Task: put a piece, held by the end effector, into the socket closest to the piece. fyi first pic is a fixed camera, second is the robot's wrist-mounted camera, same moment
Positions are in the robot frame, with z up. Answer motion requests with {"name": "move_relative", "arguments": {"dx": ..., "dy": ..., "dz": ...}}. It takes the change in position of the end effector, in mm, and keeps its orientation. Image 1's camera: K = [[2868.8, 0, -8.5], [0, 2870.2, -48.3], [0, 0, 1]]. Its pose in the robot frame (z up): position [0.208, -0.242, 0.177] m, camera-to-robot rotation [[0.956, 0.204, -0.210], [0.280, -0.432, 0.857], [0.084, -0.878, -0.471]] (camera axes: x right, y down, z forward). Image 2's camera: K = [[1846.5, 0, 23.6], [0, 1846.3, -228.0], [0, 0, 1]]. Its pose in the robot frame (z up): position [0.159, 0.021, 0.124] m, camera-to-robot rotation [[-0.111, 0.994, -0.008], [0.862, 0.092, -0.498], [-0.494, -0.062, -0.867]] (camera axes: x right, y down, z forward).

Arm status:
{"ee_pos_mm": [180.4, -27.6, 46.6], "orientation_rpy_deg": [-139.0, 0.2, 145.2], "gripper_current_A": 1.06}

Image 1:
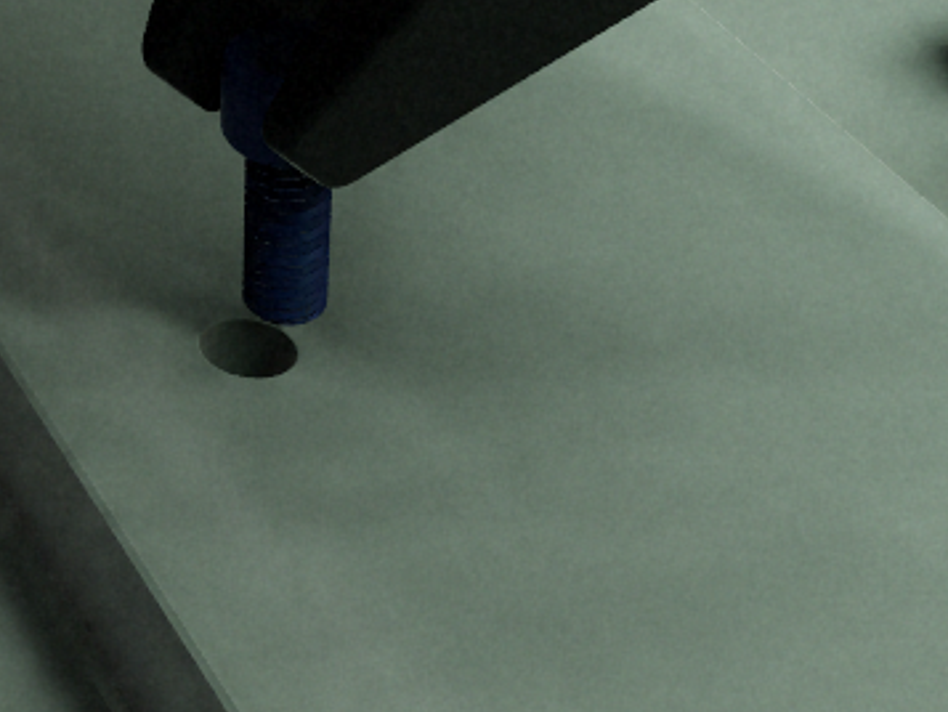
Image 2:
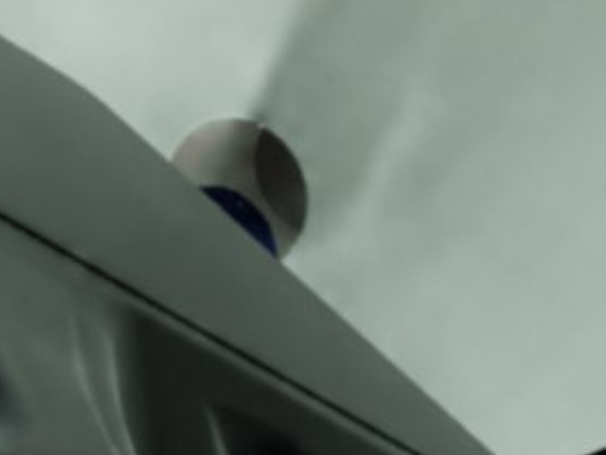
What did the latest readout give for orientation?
[-139.0, 0.2, 145.2]
